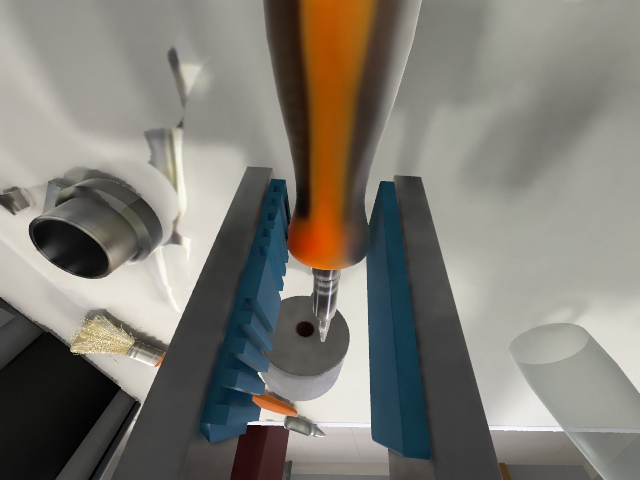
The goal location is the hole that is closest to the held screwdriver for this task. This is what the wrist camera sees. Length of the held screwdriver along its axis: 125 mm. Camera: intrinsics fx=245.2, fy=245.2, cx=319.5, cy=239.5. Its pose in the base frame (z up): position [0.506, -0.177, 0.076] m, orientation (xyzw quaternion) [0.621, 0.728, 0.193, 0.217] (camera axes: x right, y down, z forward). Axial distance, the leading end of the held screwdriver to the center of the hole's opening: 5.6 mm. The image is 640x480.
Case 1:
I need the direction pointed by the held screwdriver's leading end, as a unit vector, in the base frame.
[0.99, 0.11, -0.01]
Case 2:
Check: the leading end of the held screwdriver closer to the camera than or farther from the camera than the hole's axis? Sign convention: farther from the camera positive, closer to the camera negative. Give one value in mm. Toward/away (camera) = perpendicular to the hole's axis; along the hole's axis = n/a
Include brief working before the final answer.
Leading end at (322, 340), hole at (305, 329)
Gap along the axis ≈ 5.6 mm
Pushed straight in, it lands at (320, 348)
Its miss has a component of 15.6 px closer to the camera
Scale that way ≈ 2.17 px/mm
Offset = 15.6 / 2.17 = 7.2 mm
Answer: -7.2
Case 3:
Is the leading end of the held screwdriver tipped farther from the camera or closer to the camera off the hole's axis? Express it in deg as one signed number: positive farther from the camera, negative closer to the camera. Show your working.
Leading end at (322, 340)
50 mm back along its center line: (328, 229)
If it were straight, that would be at (348, 230)
The difference has a component of 2.2 px closer to the camera
At about 1.89 px/mm, that's 2.2 / 1.89 = 1.2 mm
Its tail end leans asin(1.2 / 50) = 1° that way, so its leading end points farther from the camera
Answer: 1
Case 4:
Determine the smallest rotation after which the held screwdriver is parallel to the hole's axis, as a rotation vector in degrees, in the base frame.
[0, -1, -6]
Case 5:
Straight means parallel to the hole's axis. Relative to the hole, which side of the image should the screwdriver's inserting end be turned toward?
Left
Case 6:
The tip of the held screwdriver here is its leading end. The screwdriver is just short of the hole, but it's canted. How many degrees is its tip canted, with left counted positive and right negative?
-6°
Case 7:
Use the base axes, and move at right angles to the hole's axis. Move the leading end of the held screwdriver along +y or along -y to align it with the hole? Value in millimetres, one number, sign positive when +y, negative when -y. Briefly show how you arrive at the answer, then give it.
Move right ≈ -7.8 mm, along [0.00, 1.00, 0.07]
Move farther from the camera ≈ 7.2 mm, along [0.00, 0.07, -1.00]
y: -7.8 × 1.0 + 7.2 × 0.07 = -7.3 mm
Answer: -7.3
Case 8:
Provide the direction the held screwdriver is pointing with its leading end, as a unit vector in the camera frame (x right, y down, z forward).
[-0.02, 0.82, 0.56]
